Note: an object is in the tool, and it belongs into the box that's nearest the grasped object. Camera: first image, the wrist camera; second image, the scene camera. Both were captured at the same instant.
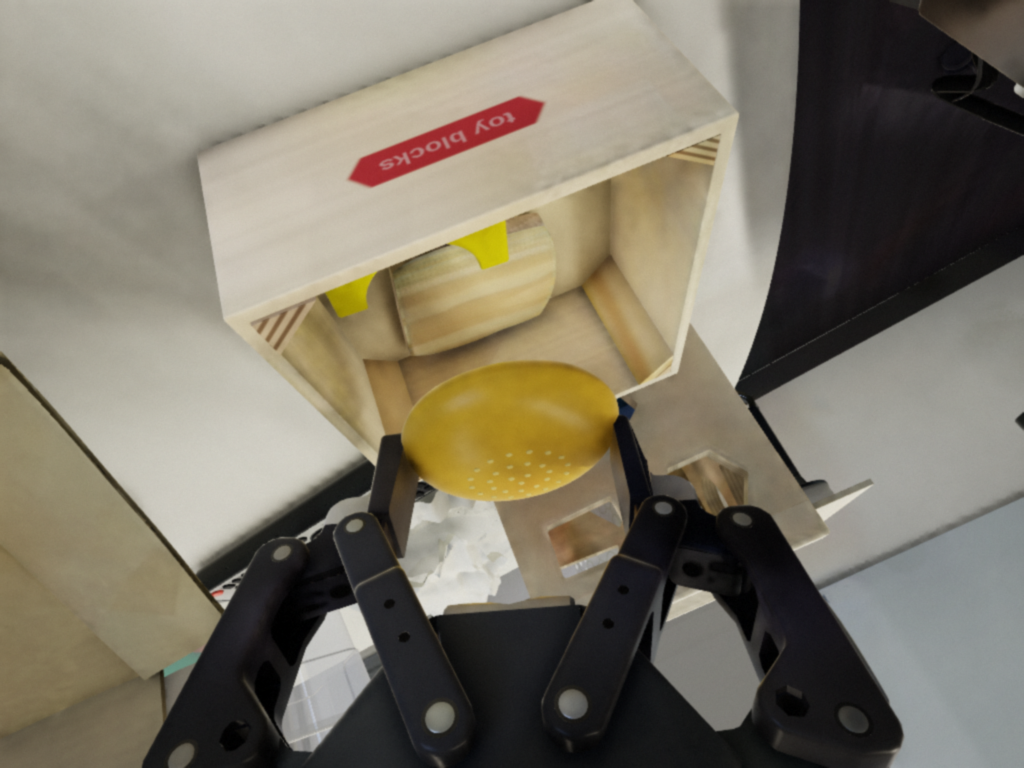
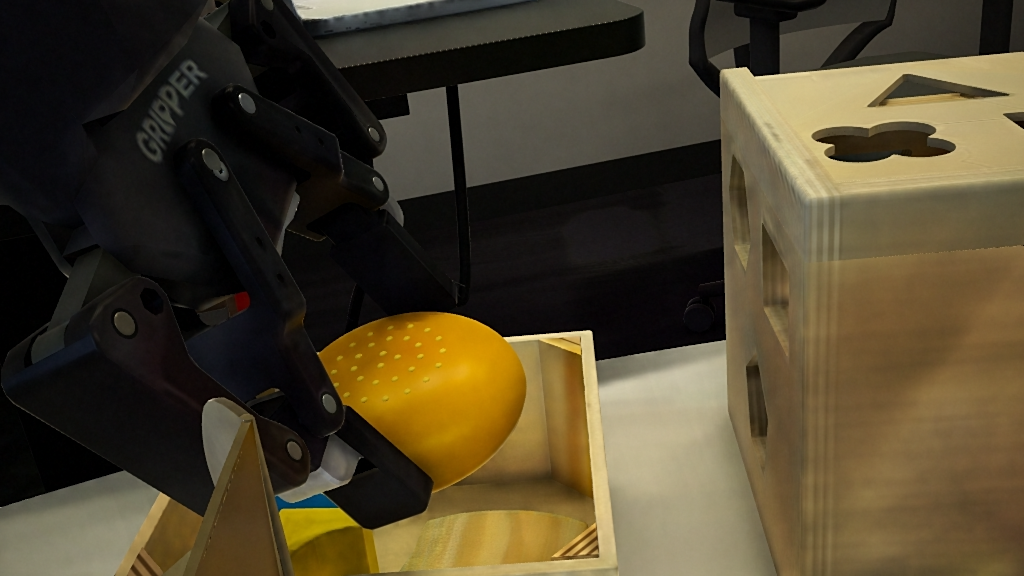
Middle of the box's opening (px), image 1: (522,354)
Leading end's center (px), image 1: (509,421)
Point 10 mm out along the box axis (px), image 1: (533,378)
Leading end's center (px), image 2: (407,415)
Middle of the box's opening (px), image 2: (387,442)
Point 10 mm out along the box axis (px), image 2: (382,414)
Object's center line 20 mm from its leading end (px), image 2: (388,362)
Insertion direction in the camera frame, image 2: [0.10, 0.91, 0.40]
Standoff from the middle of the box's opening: 16.2 mm
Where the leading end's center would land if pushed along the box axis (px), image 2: (415,462)
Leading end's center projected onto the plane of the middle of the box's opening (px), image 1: (492,382)

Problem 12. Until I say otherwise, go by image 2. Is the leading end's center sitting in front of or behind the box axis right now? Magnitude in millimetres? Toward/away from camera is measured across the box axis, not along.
In front, 14.1 mm

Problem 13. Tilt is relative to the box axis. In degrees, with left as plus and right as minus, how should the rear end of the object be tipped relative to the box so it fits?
-8°

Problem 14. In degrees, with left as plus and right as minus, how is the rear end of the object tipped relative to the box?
+8°

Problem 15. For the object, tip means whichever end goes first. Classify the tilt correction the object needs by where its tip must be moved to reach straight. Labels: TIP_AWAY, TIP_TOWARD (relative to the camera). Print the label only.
TIP_TOWARD

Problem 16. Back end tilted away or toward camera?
toward

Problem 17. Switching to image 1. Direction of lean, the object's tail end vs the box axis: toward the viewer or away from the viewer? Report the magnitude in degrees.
Toward, 6°

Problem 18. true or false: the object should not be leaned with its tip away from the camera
true
